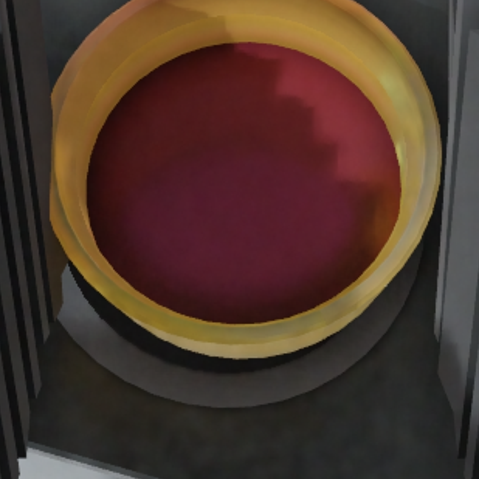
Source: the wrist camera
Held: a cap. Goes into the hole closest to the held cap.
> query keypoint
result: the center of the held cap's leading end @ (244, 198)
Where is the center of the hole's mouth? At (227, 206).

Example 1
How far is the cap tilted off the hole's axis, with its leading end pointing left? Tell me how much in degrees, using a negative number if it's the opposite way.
-7
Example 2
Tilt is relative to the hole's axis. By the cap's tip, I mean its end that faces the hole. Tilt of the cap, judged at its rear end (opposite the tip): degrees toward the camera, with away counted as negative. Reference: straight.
-3°
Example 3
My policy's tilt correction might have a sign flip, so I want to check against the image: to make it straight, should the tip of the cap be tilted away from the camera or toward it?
The tip should be tilted away from the camera.
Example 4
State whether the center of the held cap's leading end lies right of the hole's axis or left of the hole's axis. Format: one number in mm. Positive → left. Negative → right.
-1.2
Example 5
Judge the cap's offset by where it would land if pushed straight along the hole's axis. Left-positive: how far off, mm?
-1.2 mm
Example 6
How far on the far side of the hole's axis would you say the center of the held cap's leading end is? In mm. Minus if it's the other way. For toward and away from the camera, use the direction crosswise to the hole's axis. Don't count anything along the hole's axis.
-1.9
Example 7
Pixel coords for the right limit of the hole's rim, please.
(390, 245)
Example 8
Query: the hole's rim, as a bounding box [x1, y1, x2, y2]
[59, 50, 392, 372]
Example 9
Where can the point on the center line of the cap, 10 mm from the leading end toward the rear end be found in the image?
(239, 147)
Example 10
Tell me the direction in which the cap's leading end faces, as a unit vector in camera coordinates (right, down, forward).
[0.01, 0.27, 0.96]
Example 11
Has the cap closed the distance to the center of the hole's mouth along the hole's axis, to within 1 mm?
no
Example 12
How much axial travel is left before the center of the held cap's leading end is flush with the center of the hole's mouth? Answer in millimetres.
9.8 mm
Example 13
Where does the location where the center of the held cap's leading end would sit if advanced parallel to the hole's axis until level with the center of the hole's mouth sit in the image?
(236, 231)
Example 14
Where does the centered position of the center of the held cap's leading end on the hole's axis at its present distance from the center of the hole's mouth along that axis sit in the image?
(235, 171)
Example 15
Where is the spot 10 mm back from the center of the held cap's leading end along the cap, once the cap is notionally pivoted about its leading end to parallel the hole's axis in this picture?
(255, 157)
